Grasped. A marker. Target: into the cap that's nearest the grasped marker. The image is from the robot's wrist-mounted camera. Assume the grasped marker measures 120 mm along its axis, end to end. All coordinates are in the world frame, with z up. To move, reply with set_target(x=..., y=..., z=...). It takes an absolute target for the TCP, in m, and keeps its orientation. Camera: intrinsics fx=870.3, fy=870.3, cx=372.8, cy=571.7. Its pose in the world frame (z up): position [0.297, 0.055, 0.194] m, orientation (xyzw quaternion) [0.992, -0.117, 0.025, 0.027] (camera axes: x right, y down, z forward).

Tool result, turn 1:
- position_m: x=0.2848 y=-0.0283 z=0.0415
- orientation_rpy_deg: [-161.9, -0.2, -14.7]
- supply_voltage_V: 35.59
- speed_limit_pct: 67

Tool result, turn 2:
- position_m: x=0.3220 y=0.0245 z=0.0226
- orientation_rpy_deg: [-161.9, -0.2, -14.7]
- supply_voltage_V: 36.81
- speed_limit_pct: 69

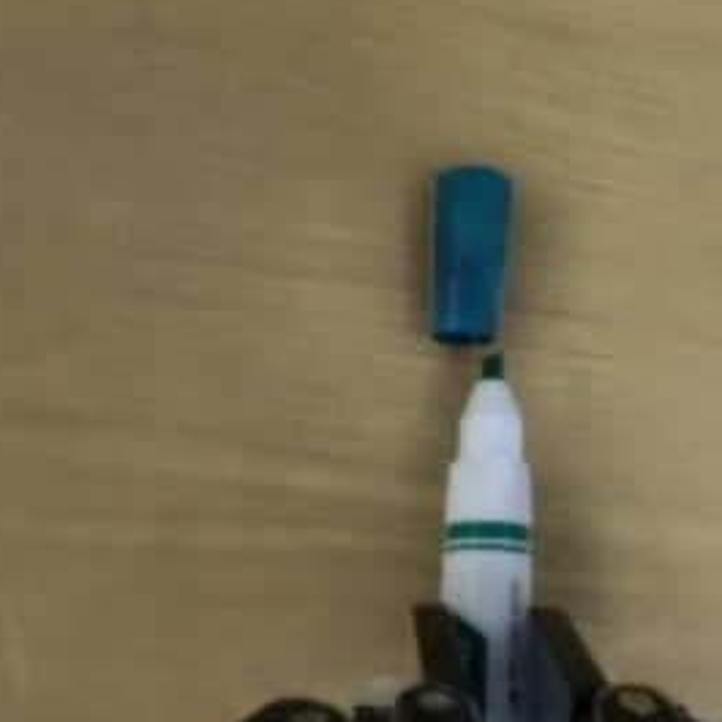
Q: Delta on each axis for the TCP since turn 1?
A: x=0.0372 y=0.0528 z=-0.0189
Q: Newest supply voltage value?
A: 36.81 V
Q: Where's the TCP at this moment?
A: x=0.3220 y=0.0245 z=0.0226
